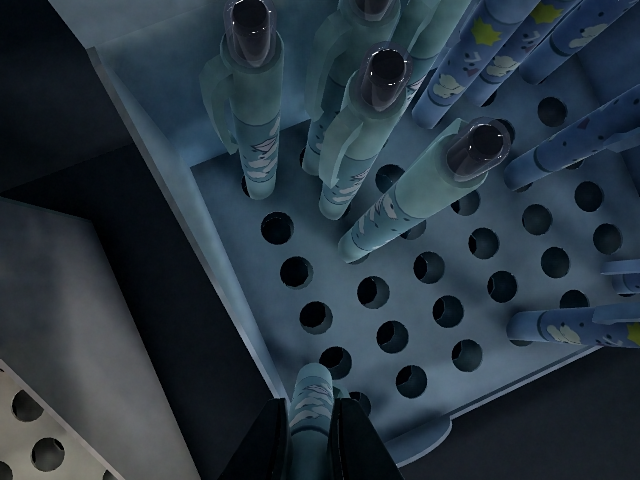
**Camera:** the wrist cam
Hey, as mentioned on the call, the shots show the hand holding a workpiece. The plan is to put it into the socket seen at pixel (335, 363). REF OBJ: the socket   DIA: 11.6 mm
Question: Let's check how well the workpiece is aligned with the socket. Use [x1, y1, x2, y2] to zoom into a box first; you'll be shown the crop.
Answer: [250, 310, 390, 450]
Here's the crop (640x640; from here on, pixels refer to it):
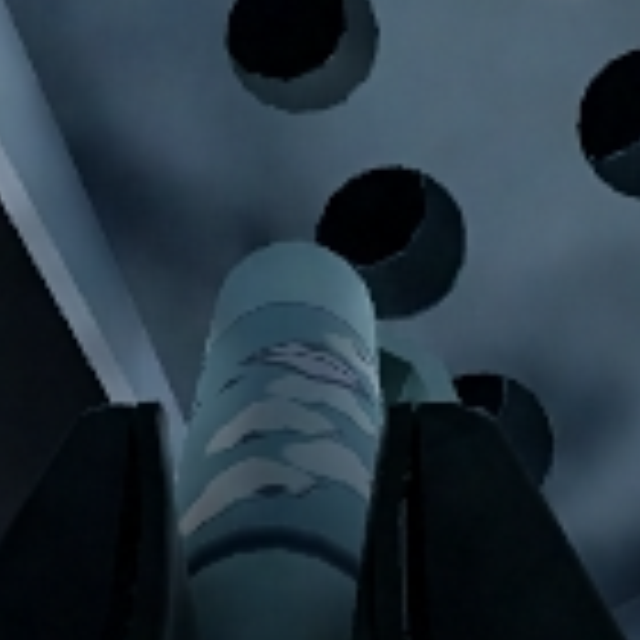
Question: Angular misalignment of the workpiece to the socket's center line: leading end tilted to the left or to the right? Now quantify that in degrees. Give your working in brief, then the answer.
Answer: Leading end at (295,291)
50 mm back along its center line: (284,445)
If it were straight, that would be at (355,472)
The difference has a component of 71.2 px to the left
At about 17.94 px/mm, that's 71.2 / 17.94 = 4.0 mm
Its rear end leans asin(4.0 / 50) = 5° that way, so its leading end points to the right
So: 5 degrees right
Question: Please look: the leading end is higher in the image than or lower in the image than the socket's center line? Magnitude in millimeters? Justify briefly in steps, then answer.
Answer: Leading end at (295,291), socket at (391,243)
Gap along the axis ≈ 1.1 mm
Pushed straight in, it lands at (295,288)
Its miss has a component of 43.7 px toward the bottom of the picture
Scale that way ≈ 13.27 px/mm
Offset = 43.7 / 13.27 = 3.3 mm
So: 3.3 mm lower
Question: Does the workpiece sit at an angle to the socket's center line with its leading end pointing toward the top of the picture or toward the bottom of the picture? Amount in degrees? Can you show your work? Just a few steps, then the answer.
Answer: Leading end at (295,291)
50 mm back along its center line: (284,445)
If it were straight, that would be at (355,472)
The difference has a component of 27.5 px toward the top of the picture
At about 18.21 px/mm, that's 27.5 / 18.21 = 1.5 mm
Its rear end leans asin(1.5 / 50) = 2° that way, so its leading end points toward the bottom of the picture
So: 2 degrees down
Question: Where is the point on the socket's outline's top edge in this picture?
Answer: (391,165)
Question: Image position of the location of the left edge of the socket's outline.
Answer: (313,244)
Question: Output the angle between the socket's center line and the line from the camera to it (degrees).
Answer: 12
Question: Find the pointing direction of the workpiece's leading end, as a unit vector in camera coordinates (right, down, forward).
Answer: [0.00, 0.07, 1.00]
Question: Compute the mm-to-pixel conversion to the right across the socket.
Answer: 13.1
